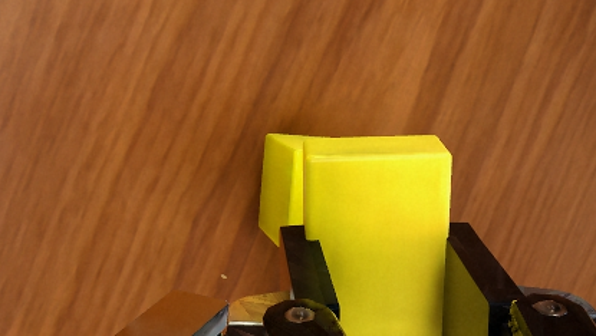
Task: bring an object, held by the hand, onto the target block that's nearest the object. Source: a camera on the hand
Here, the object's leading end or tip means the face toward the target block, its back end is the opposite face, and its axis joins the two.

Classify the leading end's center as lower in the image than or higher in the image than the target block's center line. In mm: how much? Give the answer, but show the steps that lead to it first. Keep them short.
Leading end at [367, 266], target block at [341, 206]
Gap along the axis ≈ 35.7 mm
Pushed straight on, it lands at [316, 225]
Its miss has a component of 17.9 px down in the image
Scale that way ≈ 3.66 px/mm
Offset = 17.9 / 3.66 = 4.9 mm
Answer: 4.9 mm lower
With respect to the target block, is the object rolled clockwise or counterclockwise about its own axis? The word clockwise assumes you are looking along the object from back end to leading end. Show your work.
Across its leading end, its midline runs from [302, 268] to [432, 265]
Matched to the target block, that would run from [303, 260] to [431, 273]
So it's rolled about 8° counterclockwise
Answer: Counterclockwise
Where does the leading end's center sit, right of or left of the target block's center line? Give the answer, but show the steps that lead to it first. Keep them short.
Leading end at [367, 266], target block at [341, 206]
Gap along the axis ≈ 35.7 mm
Pushed straight on, it lands at [316, 225]
Its miss has a component of 24.2 px left
Scale that way ≈ 3.58 px/mm
Offset = 24.2 / 3.58 = 6.8 mm
Answer: Left
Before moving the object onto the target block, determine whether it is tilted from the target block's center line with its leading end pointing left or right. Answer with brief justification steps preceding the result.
Leading end at [367, 266]
10 mm back along its center line: [375, 286]
If it were straight, that would be at [385, 281]
The difference has a component of 9.2 px left
At about 4.48 px/mm, that's 9.2 / 4.48 = 2.1 mm
Its back end leans asin(2.1 / 10) = 12° that way, so its leading end points right
Answer: Right
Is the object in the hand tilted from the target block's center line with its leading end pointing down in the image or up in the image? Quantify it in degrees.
6° up
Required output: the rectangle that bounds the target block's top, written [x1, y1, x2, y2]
[283, 148, 397, 260]
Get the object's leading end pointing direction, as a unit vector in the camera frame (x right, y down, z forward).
[-0.01, -0.24, 0.97]
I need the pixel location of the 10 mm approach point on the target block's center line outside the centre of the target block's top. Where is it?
[354, 215]
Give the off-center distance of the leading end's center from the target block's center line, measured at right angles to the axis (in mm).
8.4
